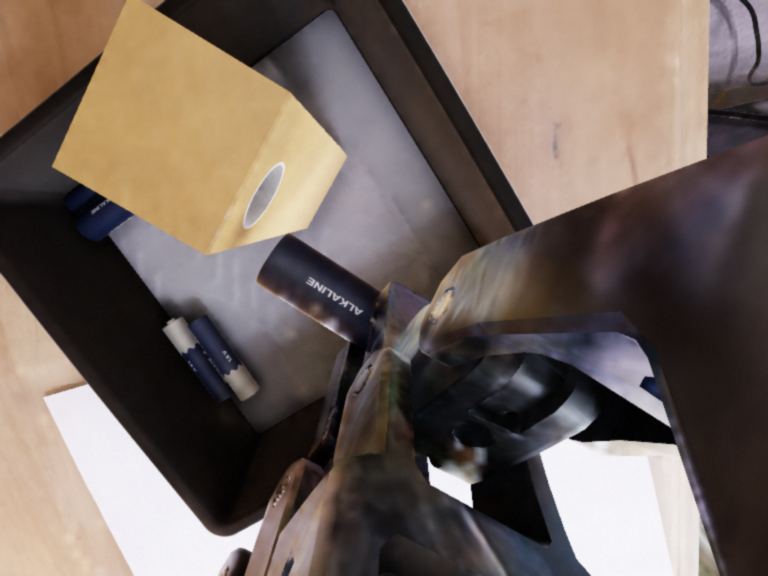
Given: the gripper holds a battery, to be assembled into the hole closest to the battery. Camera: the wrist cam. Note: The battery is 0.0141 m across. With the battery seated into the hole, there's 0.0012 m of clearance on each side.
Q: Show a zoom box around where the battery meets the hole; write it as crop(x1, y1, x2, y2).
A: crop(110, 60, 400, 350)
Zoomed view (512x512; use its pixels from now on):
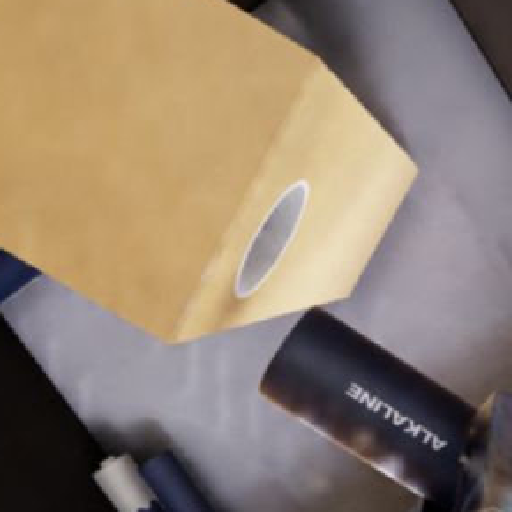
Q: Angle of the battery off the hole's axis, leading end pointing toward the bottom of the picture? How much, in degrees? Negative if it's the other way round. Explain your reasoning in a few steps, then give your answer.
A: Leading end at [285, 348]
20 mm back along its center line: [413, 429]
If it were straight, that would be at [416, 424]
The difference has a component of 6.1 px toward the bottom of the picture
At about 7.45 px/mm, that's 6.1 / 7.45 = 0.8 mm
Its tail end leans asin(0.8 / 20) = 2° that way, so its leading end points toward the top of the picture
Answer: -2
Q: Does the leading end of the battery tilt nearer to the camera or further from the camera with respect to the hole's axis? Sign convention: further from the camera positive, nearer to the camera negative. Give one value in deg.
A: -2
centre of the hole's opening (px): [272, 240]
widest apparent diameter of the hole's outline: 123 px
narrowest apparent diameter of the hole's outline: 30 px
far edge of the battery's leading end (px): [292, 349]
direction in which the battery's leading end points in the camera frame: [-0.84, -0.54, -0.11]
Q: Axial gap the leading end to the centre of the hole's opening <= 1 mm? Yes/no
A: no
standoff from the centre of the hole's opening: 9.1 mm
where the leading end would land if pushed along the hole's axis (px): [224, 312]
